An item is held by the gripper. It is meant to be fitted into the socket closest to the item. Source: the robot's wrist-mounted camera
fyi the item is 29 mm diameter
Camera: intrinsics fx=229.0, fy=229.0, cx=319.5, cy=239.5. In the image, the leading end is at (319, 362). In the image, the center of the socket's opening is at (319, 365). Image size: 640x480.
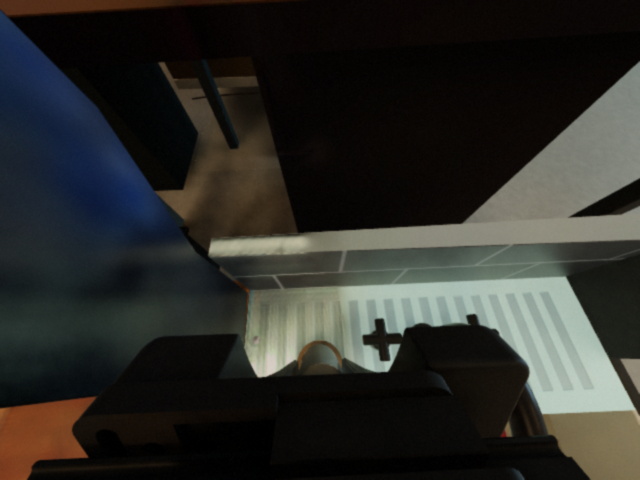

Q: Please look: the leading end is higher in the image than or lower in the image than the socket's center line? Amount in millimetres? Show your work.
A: Leading end at (319, 362), socket at (319, 365)
Gap along the axis ≈ 5.2 mm
Pushed straight in, it lands at (319, 362)
Its miss has a component of 3.3 px up in the image
Scale that way ≈ 1.31 px/mm
Offset = 3.3 / 1.31 = 2.5 mm
So: Higher, 2.5 mm
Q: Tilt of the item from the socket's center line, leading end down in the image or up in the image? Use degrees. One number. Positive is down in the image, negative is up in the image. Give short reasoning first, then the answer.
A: Leading end at (319, 362)
30 mm back along its center line: (320, 370)
If it were straight, that would be at (319, 364)
The difference has a component of 5.9 px down in the image
At about 1.57 px/mm, that's 5.9 / 1.57 = 3.8 mm
Its rear end leans asin(3.8 / 30) = 7° that way, so its leading end points up in the image
So: -7
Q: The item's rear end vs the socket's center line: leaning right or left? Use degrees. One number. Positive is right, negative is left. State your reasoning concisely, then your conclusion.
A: Leading end at (319, 362)
30 mm back along its center line: (320, 370)
If it were straight, that would be at (319, 364)
The difference has a component of 1.0 px right
At about 1.37 px/mm, that's 1.0 / 1.37 = 0.7 mm
Its rear end leans asin(0.7 / 30) = 1° that way, so its leading end points left
So: 1
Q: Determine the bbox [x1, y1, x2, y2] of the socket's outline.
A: [300, 344, 338, 387]
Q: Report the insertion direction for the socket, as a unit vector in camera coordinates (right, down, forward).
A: [0.01, 0.44, 0.90]
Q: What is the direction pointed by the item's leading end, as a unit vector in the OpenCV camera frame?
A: [-0.01, 0.32, 0.95]
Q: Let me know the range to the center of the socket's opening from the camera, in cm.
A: 22.6 cm
